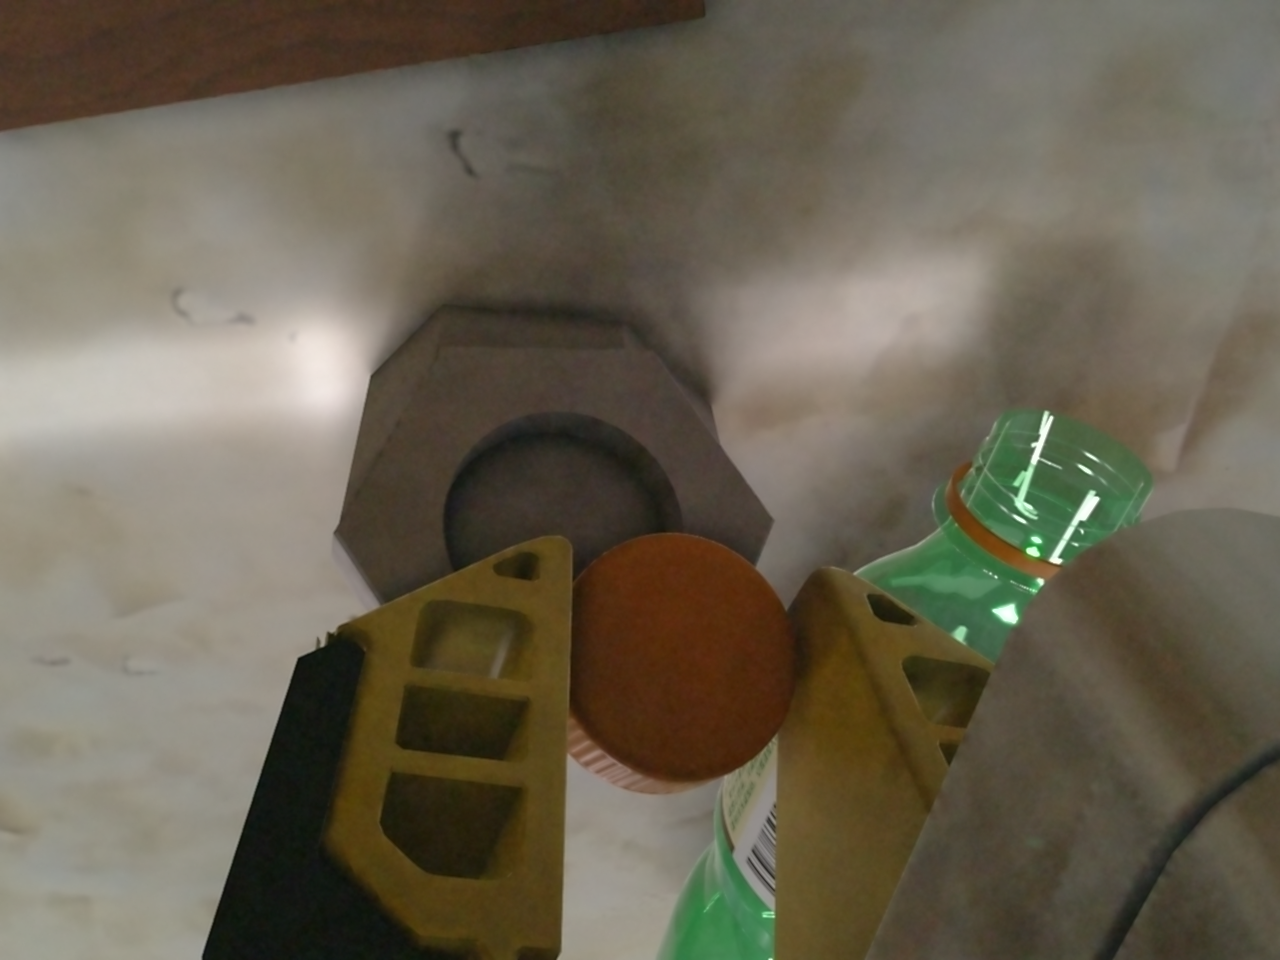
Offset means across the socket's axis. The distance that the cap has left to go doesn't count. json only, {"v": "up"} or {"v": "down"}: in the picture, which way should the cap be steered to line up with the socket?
{"v": "up"}
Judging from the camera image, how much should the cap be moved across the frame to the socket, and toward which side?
11.4 mm toward the left
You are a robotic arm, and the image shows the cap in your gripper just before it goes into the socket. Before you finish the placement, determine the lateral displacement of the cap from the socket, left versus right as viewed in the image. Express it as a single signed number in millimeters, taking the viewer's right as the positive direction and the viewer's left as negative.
+11.4 mm
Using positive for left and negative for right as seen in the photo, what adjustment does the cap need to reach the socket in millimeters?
+11.4 mm
